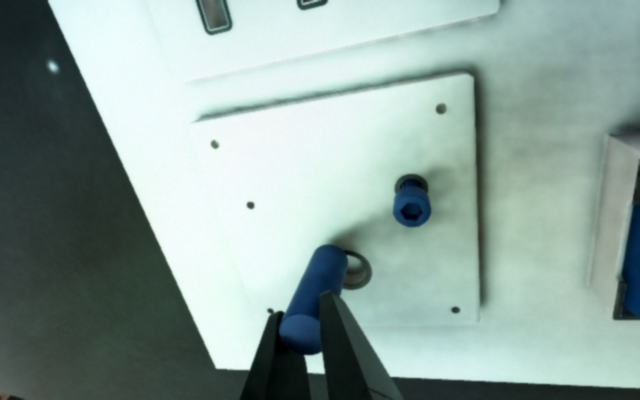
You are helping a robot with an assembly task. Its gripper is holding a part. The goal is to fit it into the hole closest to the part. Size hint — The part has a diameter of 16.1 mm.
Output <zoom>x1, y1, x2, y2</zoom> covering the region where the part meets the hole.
<zoom>220, 160, 440, 380</zoom>
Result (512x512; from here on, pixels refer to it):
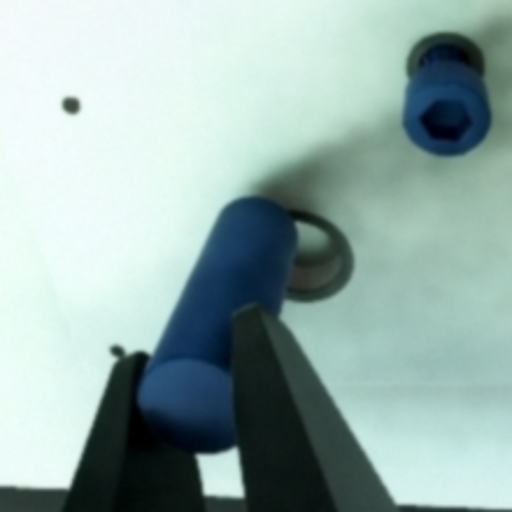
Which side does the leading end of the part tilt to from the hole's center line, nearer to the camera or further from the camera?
further
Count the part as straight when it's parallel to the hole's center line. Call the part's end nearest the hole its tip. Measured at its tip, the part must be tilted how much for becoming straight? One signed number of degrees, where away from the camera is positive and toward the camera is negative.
-8.2°
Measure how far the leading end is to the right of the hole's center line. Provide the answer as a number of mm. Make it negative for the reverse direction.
-9
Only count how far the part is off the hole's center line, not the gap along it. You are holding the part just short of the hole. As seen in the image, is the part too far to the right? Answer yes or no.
No
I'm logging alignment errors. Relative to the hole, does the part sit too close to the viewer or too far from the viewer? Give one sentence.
It sits too close to the viewer.
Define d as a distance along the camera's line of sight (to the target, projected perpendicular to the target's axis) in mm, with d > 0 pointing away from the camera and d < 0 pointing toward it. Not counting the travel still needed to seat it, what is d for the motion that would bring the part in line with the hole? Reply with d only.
6
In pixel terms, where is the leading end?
(256, 233)
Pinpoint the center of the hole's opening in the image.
(297, 257)
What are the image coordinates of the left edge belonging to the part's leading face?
(215, 221)
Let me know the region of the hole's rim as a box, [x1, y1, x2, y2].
[254, 221, 340, 292]
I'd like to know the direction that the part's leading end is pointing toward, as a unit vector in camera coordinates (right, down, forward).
[0.19, -0.31, 0.93]
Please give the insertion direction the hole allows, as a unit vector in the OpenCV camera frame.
[0.21, -0.44, 0.87]
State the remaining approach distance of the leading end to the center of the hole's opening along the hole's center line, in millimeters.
5 mm
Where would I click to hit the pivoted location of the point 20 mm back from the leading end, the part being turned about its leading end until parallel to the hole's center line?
(234, 304)
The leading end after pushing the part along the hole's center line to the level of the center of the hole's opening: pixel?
(260, 219)
